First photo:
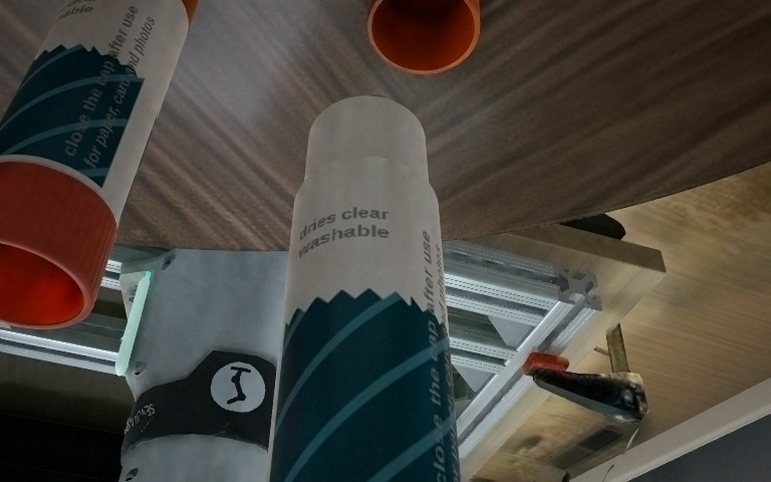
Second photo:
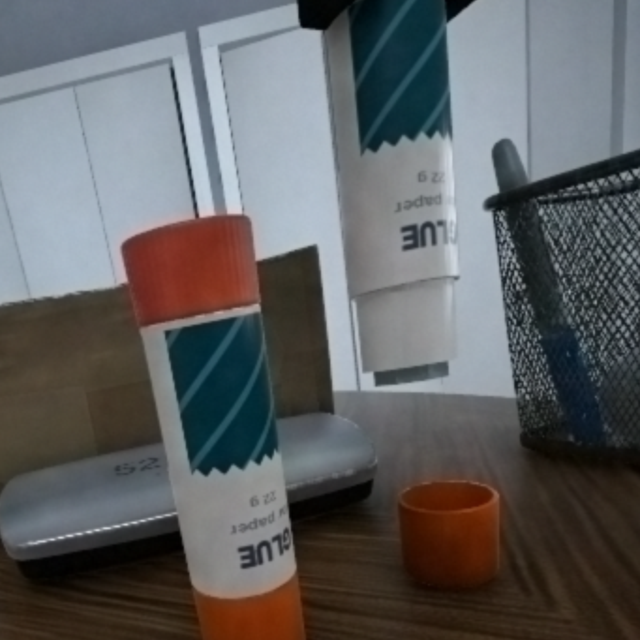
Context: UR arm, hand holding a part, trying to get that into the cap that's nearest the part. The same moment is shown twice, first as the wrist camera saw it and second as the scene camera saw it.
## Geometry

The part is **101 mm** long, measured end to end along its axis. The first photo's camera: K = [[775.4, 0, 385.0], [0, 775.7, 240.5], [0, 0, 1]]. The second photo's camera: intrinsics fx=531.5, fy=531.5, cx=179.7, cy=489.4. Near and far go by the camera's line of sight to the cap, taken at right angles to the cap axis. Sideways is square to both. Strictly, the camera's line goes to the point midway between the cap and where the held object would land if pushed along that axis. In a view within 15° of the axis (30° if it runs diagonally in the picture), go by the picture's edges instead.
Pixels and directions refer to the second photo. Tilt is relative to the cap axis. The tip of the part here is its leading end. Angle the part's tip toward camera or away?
away
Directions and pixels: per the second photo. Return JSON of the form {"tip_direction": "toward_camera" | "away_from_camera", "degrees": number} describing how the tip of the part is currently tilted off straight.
{"tip_direction": "toward_camera", "degrees": 6.0}
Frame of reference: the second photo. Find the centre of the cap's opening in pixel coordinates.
(445, 495)
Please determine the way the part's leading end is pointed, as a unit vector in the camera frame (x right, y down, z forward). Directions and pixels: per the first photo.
[-0.01, -0.72, 0.69]
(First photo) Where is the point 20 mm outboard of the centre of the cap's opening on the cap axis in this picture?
(420, 85)
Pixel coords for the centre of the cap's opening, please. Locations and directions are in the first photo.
(423, 29)
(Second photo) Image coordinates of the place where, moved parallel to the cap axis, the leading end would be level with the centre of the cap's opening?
(417, 505)
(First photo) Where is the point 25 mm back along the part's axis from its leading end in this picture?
(366, 218)
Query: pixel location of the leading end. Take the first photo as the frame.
(367, 131)
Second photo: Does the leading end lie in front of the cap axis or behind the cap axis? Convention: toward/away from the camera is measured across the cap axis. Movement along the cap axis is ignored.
In front
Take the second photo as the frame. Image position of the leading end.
(410, 380)
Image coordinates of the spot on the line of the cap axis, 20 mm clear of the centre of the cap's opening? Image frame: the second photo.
(442, 428)
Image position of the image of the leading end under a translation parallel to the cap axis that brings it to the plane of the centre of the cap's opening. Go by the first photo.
(378, 26)
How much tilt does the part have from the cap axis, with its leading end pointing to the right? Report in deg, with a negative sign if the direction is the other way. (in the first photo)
-3.5
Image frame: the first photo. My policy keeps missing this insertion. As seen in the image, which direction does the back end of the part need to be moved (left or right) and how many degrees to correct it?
Left, 3.5 degrees
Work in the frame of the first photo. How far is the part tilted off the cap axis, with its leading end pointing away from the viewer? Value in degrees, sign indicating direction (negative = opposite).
5.0
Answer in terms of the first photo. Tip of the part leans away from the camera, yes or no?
Yes
